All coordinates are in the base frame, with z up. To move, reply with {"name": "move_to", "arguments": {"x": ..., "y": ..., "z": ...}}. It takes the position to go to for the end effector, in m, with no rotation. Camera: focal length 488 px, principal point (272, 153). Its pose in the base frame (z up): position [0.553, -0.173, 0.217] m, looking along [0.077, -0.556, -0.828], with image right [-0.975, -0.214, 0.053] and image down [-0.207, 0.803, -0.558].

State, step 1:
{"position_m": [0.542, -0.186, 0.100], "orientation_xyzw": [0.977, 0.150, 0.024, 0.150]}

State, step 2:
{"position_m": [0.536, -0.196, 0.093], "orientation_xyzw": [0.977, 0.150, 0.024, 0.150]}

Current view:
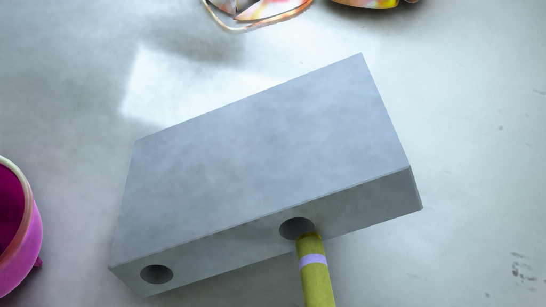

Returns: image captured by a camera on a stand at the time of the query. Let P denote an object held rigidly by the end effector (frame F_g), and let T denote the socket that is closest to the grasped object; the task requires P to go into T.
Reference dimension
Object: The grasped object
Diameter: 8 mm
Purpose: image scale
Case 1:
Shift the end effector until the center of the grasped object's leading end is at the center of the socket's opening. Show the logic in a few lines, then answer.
Now at [0.536, -0.196, 0.093]
Move by [0.004, 0.000, 0.004]
x: 0.536 + 0.004 = 0.540
y: -0.196 + 0.000 = -0.196
z: 0.093 + 0.004 = 0.097
Final answer: {"name": "move_to", "arguments": {"x": 0.540, "y": -0.196, "z": 0.097}}
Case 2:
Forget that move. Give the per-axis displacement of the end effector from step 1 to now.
[-0.006, -0.010, -0.007]
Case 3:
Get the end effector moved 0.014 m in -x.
{"name": "move_to", "arguments": {"x": 0.522, "y": -0.196, "z": 0.093}}
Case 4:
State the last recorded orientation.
[0.977, 0.150, 0.024, 0.150]
